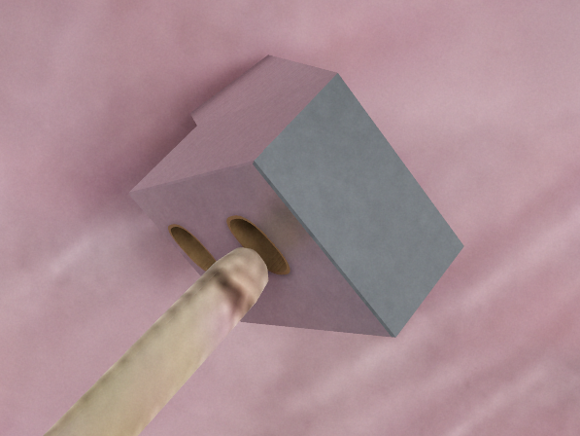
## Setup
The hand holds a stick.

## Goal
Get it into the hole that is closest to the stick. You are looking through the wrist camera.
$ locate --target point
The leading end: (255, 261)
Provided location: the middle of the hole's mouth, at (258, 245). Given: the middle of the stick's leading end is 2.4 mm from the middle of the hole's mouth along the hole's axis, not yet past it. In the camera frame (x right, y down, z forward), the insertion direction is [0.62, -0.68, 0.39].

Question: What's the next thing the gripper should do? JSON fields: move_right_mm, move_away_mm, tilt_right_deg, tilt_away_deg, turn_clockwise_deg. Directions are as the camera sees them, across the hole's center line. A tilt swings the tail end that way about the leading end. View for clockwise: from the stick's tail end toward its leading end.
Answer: {"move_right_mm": -2.2, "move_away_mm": -3.3, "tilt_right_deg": 1, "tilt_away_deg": 14, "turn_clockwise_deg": 0}
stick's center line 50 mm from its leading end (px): (132, 391)
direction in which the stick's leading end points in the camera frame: [0.56, -0.57, 0.61]
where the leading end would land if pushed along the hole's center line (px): (260, 254)
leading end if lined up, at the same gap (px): (252, 252)
